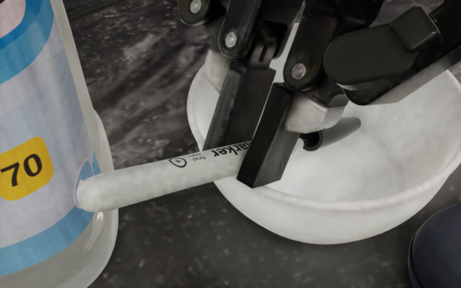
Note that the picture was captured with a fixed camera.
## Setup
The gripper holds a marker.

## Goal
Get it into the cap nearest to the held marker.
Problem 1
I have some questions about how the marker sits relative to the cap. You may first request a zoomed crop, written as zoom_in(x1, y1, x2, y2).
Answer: zoom_in(270, 90, 370, 190)
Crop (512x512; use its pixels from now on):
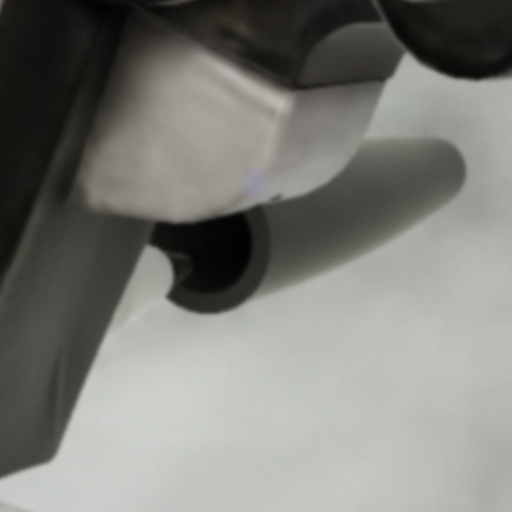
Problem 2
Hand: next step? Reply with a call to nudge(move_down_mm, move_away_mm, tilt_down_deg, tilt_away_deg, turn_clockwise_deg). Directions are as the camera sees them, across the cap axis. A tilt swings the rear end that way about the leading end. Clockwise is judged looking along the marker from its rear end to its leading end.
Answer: nudge(-1.6, -1.6, 2, 2, 0)
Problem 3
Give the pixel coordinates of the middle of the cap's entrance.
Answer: (202, 239)
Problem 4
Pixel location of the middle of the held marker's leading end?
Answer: (188, 264)
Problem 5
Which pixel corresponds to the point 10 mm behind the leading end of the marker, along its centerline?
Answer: (131, 278)
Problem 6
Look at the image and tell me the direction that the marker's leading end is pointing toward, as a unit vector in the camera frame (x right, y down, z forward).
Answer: [0.59, -0.12, 0.80]
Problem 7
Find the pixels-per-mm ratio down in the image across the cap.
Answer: 11.7
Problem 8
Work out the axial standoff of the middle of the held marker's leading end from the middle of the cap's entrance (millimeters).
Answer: 1
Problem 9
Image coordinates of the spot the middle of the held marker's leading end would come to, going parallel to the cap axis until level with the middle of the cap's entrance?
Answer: (192, 262)
